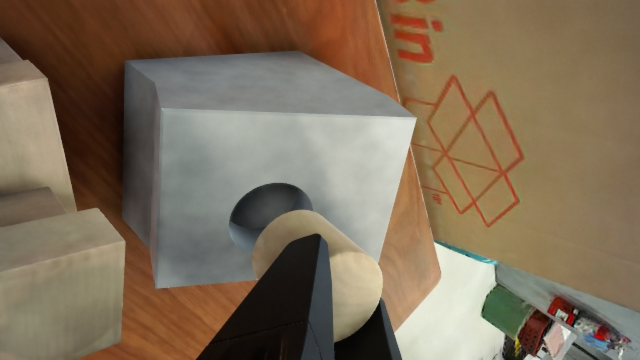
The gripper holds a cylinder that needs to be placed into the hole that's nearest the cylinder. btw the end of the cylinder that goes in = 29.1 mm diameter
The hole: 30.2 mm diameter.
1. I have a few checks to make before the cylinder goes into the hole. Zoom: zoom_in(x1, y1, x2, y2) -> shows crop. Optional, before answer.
zoom_in(170, 150, 380, 360)
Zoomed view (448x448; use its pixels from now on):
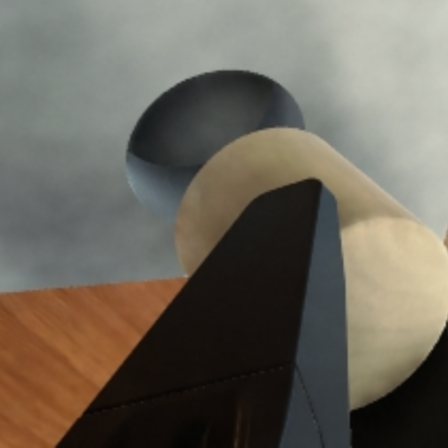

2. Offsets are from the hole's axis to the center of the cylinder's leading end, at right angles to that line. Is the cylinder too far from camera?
Yes

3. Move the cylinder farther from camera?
No

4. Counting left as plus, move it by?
1.9 mm

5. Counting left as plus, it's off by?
-1.9 mm

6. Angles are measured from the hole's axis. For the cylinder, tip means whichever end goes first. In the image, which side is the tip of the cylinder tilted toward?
Left

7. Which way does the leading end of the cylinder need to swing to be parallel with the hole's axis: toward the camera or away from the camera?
toward
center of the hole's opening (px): (217, 150)
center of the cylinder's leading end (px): (262, 214)
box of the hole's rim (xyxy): [126, 69, 305, 225]
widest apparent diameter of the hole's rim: 186 px
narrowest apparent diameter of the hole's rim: 148 px
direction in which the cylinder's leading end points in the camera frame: [-0.48, -0.34, 0.81]
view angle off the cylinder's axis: 39 degrees
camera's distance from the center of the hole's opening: 18.4 cm
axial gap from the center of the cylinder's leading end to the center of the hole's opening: 17.6 mm
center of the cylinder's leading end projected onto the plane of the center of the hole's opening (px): (231, 152)
